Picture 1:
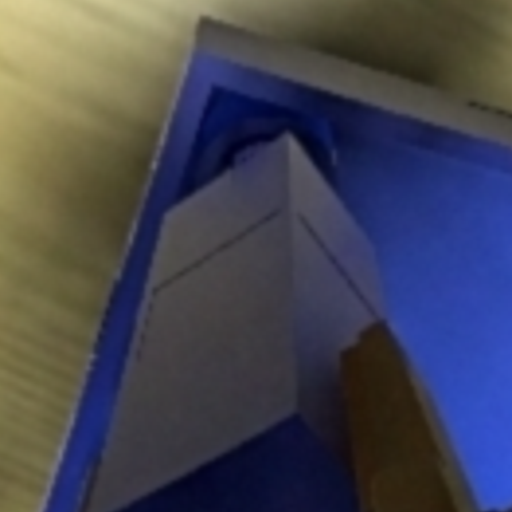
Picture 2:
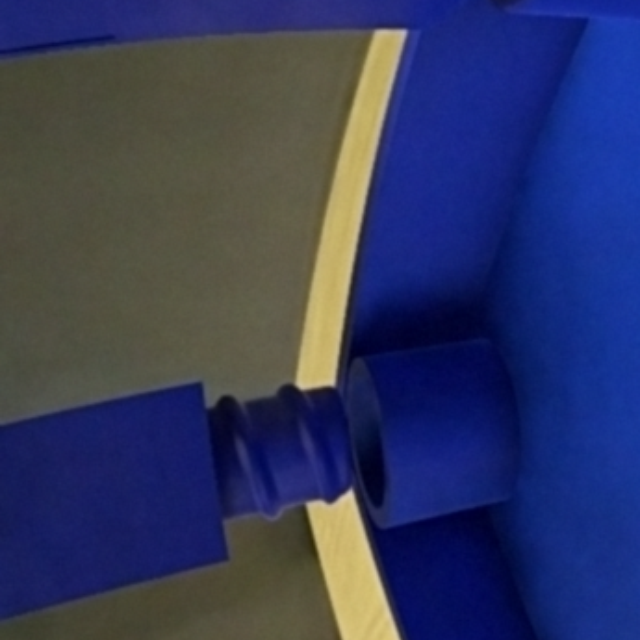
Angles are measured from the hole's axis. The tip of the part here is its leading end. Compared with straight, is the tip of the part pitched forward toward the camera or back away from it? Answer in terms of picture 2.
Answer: The tip is pitched forward toward the camera.
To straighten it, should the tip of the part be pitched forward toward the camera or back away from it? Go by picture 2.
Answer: The tip should be pitched back away from the camera.
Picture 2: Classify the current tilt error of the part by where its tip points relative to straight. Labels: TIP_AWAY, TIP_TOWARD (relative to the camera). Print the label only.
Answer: TIP_TOWARD
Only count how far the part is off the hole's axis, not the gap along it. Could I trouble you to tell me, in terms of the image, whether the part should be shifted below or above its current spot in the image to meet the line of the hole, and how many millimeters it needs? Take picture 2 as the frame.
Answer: Below, 2 mm
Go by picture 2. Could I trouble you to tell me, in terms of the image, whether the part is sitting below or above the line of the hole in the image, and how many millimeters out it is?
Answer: Above, 2 mm
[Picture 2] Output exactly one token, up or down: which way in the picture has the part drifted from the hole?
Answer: up
